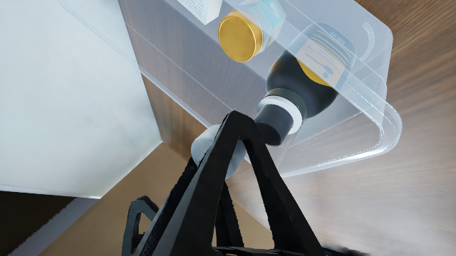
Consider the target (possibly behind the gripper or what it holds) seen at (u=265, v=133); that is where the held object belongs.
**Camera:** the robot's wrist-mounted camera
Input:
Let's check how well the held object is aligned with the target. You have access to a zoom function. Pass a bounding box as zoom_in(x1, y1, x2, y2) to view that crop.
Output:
zoom_in(170, 70, 290, 190)
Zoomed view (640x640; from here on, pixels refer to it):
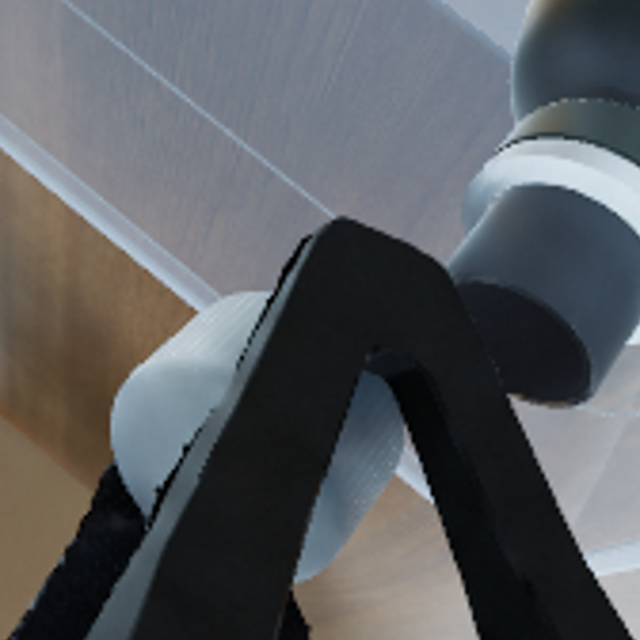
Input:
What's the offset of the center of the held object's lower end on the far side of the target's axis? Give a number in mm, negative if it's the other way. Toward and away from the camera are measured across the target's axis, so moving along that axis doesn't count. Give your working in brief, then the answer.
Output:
Leading end at [289, 402], target at [509, 340]
Gap along the axis ≈ 17.2 mm
Pushed straight on, it lands at [369, 306]
Its miss has a component of 56.6 px farther from the camera
Scale that way ≈ 4.25 px/mm
Offset = 56.6 / 4.25 = 13.3 mm
Final answer: 13.3
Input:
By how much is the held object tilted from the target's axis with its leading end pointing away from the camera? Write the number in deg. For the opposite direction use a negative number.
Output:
23
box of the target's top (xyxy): [425, 267, 600, 408]
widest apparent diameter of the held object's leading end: 251 px
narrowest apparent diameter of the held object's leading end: 177 px
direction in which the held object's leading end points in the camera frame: [0.46, -0.46, 0.76]
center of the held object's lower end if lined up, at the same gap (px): [429, 452]
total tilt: 23°
